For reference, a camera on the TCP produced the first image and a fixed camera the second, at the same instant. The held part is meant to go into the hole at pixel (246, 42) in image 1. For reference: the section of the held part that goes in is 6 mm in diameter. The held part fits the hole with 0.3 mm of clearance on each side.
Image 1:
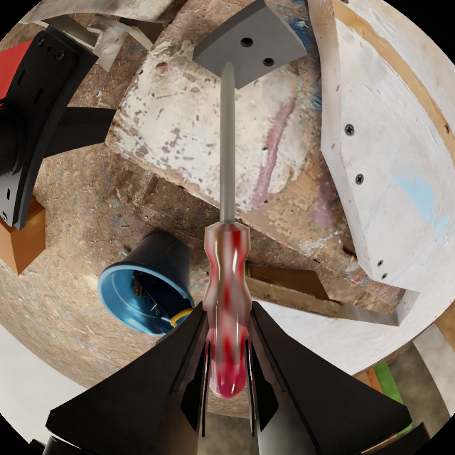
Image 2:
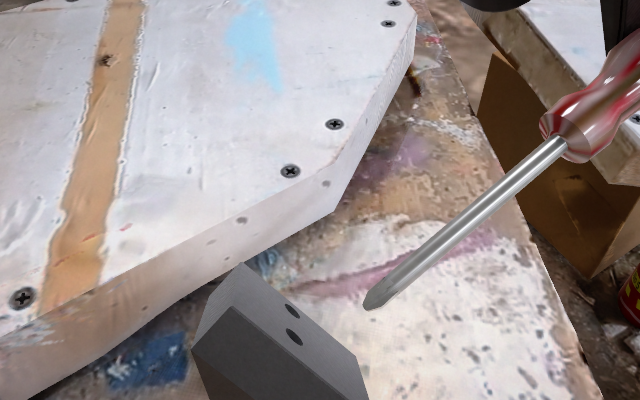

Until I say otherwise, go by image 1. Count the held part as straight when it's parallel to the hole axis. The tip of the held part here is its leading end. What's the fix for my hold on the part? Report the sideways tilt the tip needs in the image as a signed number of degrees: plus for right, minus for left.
-2°

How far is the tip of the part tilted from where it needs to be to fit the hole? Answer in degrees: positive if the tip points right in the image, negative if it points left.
+2°

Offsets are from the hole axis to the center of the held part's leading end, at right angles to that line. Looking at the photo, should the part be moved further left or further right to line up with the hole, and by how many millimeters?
Further right, 9.6 mm

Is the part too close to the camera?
Yes.

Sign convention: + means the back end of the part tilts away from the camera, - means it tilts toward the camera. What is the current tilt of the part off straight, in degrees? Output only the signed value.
+14

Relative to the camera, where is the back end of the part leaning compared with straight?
Away from the camera
